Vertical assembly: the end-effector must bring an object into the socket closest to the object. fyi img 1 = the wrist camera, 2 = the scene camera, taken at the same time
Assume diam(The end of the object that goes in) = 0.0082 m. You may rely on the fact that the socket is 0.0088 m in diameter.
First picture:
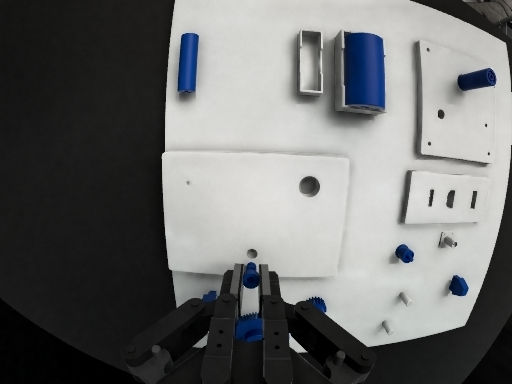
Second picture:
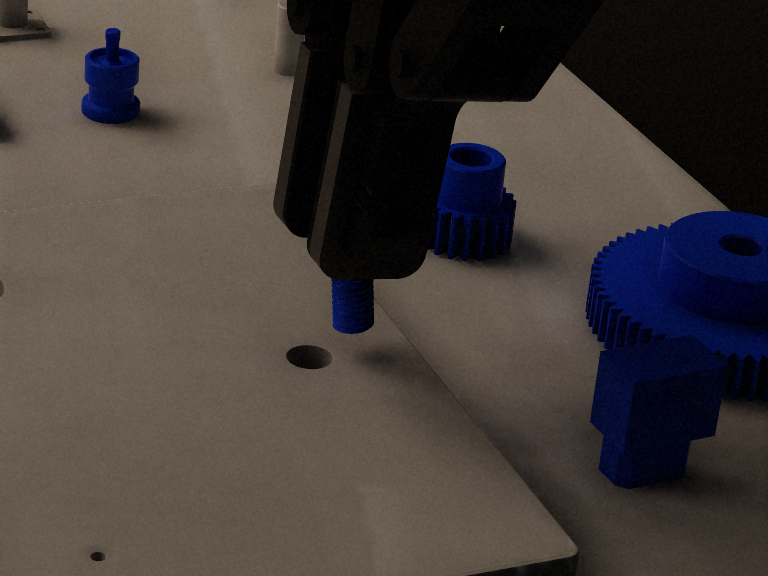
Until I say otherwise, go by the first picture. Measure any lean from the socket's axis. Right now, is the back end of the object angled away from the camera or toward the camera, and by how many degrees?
Toward the camera, 5 degrees

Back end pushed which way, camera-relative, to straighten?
Away from the camera.

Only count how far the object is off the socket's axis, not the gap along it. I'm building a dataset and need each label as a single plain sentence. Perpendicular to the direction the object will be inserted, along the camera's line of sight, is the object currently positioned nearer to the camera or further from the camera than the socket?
It is positioned further from the camera.

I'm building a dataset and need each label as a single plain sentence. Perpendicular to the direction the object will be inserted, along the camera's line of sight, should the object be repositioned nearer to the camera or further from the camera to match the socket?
It should be repositioned nearer to the camera.
